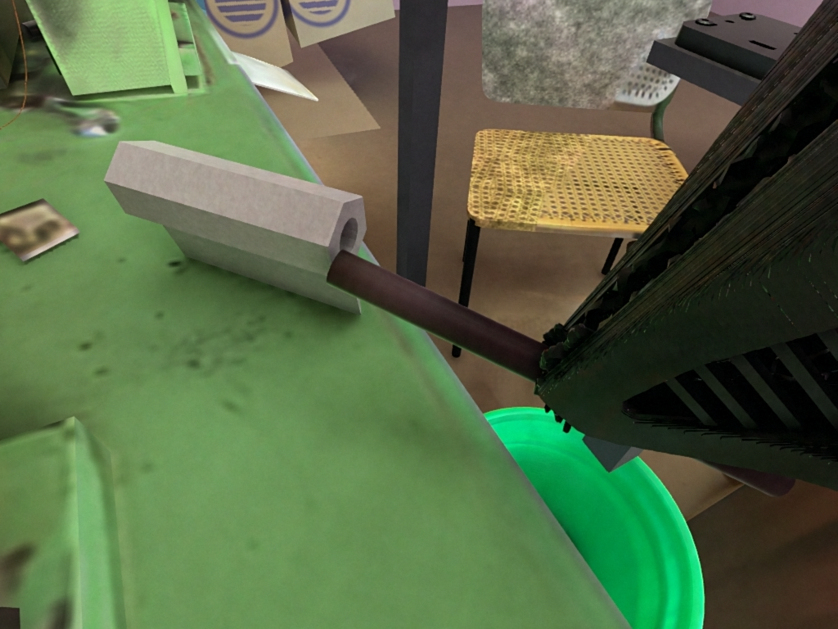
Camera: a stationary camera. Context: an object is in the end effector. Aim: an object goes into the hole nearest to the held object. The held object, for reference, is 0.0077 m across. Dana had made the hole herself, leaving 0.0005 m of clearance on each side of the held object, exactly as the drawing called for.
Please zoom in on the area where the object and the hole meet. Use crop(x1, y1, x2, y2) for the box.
crop(250, 150, 510, 410)
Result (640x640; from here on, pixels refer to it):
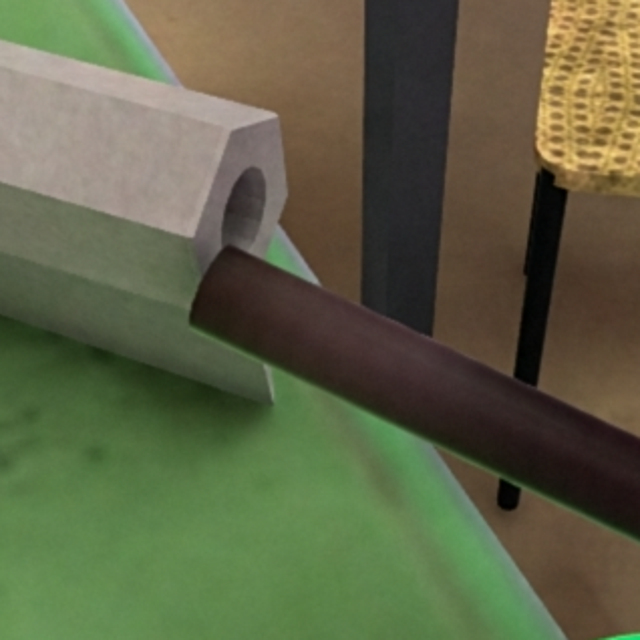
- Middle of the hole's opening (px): (244,214)
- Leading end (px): (211,287)
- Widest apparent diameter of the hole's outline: 99 px
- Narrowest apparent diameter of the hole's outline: 39 px
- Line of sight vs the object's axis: 75°
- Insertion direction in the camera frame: [-0.93, -0.29, 0.21]
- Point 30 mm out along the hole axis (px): (577,310)
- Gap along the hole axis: 1.9 mm
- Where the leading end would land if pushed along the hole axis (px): (190,280)
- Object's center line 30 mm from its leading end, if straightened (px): (568,395)

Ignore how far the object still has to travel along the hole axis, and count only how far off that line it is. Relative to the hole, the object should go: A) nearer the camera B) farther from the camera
B

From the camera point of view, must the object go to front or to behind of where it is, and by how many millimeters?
To behind, 6.9 mm

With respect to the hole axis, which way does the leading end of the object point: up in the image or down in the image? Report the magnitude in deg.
Up, 9°

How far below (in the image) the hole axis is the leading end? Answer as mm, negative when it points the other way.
+6.6

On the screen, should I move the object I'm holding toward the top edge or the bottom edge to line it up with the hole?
top

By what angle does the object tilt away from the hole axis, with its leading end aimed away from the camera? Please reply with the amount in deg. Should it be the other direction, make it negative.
-8
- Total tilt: 12°
